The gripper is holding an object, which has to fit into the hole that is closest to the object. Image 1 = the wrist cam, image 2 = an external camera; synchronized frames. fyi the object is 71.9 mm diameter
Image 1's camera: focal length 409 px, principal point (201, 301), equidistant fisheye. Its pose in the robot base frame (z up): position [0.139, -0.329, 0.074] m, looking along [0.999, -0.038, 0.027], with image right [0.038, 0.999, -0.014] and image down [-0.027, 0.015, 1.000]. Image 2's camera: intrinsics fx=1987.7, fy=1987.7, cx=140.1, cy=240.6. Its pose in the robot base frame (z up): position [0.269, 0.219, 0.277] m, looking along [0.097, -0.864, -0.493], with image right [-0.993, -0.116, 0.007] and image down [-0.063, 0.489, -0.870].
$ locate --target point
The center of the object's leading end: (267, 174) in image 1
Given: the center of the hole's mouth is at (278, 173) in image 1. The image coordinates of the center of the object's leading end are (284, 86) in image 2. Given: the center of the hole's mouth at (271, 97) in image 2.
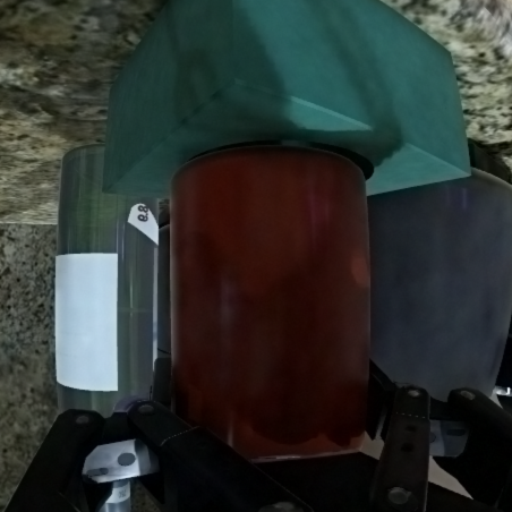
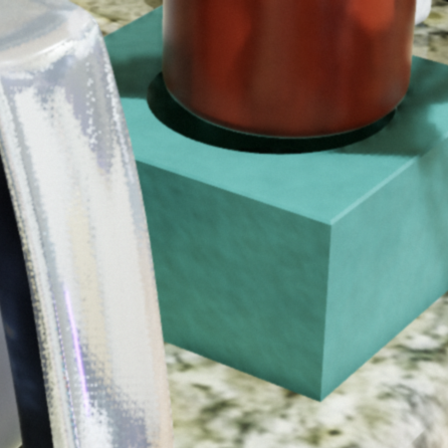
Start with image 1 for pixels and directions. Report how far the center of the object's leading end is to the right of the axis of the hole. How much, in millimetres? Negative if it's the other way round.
-4.3

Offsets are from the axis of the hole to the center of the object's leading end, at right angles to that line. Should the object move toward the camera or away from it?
away

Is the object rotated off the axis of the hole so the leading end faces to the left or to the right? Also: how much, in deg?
Left, 2°

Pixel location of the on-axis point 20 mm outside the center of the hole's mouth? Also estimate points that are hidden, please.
(279, 224)

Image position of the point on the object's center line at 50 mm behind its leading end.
(270, 309)

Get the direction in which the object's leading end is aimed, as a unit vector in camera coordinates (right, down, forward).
[-0.01, -1.00, -0.02]

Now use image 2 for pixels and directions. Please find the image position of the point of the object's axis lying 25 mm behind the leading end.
(288, 8)

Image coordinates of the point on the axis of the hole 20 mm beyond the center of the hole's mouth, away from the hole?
(273, 34)

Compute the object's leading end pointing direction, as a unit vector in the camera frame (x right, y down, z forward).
[-0.01, 0.86, 0.52]

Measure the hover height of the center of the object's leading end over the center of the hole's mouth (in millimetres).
1.5 mm

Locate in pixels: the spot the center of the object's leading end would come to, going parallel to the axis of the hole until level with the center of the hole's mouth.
(284, 91)

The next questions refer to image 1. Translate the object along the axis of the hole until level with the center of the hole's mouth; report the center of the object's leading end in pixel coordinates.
(267, 170)
